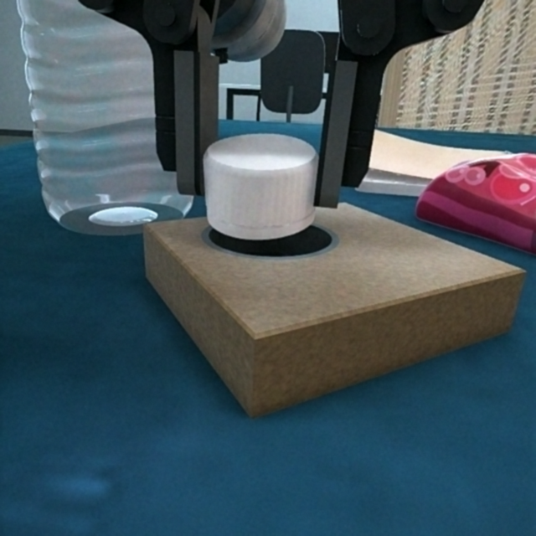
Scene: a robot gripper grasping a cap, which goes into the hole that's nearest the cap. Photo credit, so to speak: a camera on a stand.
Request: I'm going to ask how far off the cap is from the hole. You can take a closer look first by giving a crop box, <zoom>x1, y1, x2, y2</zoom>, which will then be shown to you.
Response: <zoom>110, 20, 410, 320</zoom>
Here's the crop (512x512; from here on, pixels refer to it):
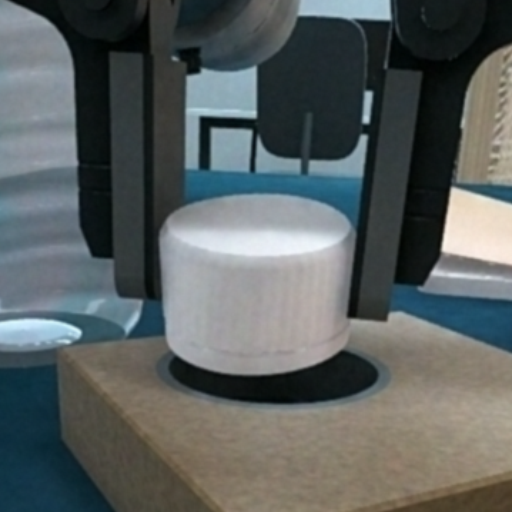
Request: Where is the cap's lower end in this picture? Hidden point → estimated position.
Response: (257, 333)
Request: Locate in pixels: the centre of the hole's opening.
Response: (273, 367)
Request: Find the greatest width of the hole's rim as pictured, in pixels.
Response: 210 px
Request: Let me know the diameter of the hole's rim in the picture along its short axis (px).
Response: 65 px
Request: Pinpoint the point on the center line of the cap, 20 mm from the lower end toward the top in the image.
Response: (259, 223)
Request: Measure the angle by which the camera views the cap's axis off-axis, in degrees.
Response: 63 deg
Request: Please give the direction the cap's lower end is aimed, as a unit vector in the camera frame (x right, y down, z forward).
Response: [-0.03, 0.83, 0.55]
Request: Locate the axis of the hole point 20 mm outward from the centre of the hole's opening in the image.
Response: (279, 255)
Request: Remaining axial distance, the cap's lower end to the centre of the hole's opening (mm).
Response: 6 mm
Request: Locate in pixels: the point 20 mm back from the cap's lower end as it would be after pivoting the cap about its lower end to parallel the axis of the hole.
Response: (261, 217)
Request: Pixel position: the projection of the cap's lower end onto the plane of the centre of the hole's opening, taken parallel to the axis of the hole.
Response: (256, 365)
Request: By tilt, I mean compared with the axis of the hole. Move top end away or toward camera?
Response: away
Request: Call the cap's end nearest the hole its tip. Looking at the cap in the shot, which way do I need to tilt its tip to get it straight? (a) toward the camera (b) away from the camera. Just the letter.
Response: a
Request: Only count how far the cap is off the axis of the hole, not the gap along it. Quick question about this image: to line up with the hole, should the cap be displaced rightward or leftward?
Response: It should be displaced rightward.
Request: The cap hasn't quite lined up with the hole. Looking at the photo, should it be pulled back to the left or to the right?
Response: It should be pulled back to the right.
